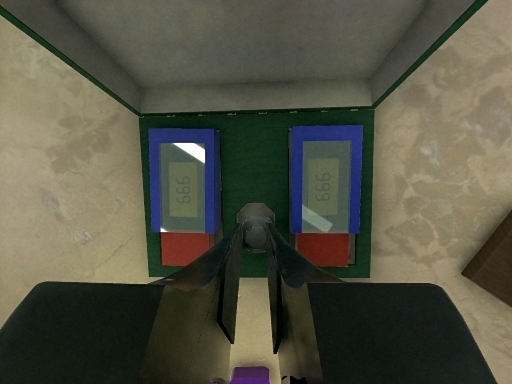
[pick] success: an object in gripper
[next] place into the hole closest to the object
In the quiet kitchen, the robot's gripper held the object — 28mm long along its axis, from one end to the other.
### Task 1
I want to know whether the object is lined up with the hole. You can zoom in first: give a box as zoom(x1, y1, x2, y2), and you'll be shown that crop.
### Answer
zoom(220, 180, 320, 280)
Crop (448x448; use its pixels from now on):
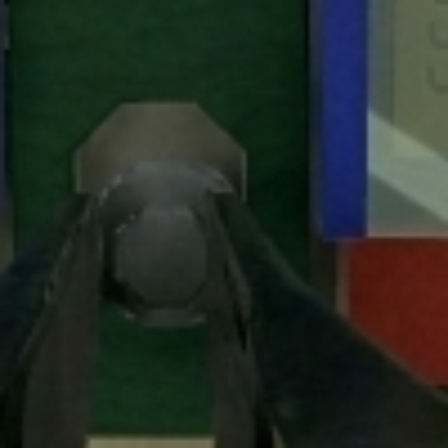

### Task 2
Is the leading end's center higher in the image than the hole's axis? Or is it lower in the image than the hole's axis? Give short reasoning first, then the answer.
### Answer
Leading end at (170, 234), hole at (158, 188)
Gap along the axis ≈ 3.0 mm
Pushed straight in, it lands at (170, 229)
Its miss has a component of 41.3 px toward the bottom of the picture
Scale that way ≈ 5.8 px/mm
Offset = 41.3 / 5.8 = 7.1 mm
Final answer: lower

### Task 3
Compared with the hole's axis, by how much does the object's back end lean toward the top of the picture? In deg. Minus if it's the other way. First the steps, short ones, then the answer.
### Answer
Leading end at (170, 234)
20 mm back along its center line: (166, 250)
If it were straight, that would be at (164, 271)
The difference has a component of 20.4 px toward the top of the picture
At about 6.68 px/mm, that's 20.4 / 6.68 = 3.1 mm
Its back end leans asin(3.1 / 20) = 9° that way, so its leading end points toward the bottom of the picture
Final answer: 9
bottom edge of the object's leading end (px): (169, 313)
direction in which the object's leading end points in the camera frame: [0.03, 0.07, 1.00]
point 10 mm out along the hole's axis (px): (155, 202)
